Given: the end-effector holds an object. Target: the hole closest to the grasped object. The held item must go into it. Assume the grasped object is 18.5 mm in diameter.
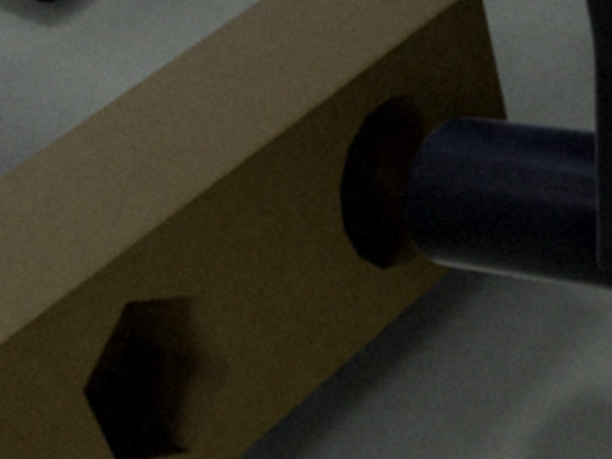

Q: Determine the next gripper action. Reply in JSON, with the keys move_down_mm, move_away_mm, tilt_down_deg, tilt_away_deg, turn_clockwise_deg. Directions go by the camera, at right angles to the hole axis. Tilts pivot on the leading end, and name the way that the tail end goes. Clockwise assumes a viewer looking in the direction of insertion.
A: {"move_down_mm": -0.2, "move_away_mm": 0.2, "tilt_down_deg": -1, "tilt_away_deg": 0, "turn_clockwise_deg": 0}
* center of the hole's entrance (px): (400, 182)
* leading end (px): (451, 190)
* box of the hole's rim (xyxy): [340, 94, 455, 267]
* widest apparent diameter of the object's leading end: 147 px
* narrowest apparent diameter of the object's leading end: 90 px
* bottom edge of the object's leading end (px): (437, 263)
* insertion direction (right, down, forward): [-0.57, -0.23, 0.79]
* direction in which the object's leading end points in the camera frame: [-0.57, -0.24, 0.79]
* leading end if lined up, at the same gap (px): (452, 189)
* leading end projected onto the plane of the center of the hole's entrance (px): (398, 184)
